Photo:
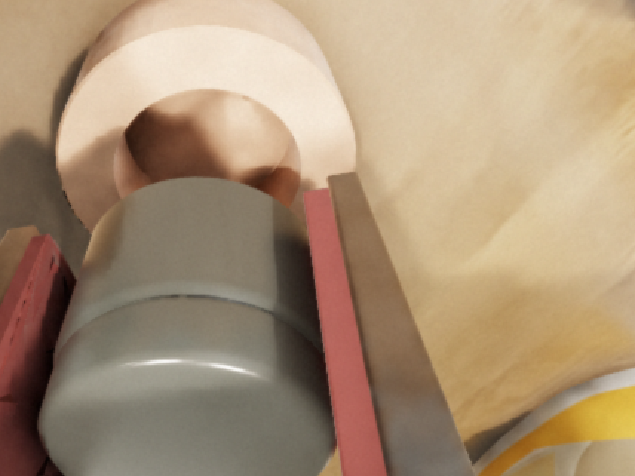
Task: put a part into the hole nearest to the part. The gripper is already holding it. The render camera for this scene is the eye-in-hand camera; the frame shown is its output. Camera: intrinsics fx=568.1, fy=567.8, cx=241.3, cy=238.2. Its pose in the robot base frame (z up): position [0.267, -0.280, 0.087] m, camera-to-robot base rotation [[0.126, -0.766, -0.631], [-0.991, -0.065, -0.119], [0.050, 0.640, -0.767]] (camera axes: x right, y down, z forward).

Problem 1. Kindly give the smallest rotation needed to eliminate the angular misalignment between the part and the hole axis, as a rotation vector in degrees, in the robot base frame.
[3, 0, 0]
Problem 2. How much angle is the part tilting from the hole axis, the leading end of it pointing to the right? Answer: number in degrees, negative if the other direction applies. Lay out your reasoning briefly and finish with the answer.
Leading end at (203, 273)
20 mm back along its center line: (193, 397)
If it were straight, that would be at (202, 398)
The difference has a component of 9.8 px to the left
At about 9.16 px/mm, that's 9.8 / 9.16 = 1.1 mm
Its back end leans asin(1.1 / 20) = 3° that way, so its leading end points to the right
Answer: 3
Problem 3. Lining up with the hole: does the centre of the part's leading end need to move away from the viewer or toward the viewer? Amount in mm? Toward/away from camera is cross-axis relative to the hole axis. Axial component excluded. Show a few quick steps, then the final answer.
Leading end at (203, 273), hole at (208, 176)
Gap along the axis ≈ 29.7 mm
Pushed straight in, it lands at (203, 157)
Its miss has a component of 18.4 px toward the viewer
Scale that way ≈ 4.75 px/mm
Offset = 18.4 / 4.75 = 3.9 mm
Answer: Away, 3.9 mm
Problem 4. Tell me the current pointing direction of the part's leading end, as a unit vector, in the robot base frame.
[0.00, -0.05, -1.00]
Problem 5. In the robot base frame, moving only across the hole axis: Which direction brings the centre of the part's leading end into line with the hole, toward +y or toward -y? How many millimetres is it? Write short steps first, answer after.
Move to the right ≈ 0.8 mm, along [0.09, -1.00, 0.00]
Move away from the viewer ≈ 3.9 mm, along [-1.00, -0.09, 0.00]
y: 0.8 × -1.0 + 3.9 × -0.09 = -1.2 mm
Answer: -y, 1.2 mm
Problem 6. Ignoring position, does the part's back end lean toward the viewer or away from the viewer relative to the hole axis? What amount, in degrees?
0°
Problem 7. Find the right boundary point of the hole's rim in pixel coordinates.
(300, 176)
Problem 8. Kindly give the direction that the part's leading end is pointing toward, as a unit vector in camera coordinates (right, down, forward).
[0.00, -0.64, 0.77]
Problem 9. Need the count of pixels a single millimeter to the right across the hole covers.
5.5
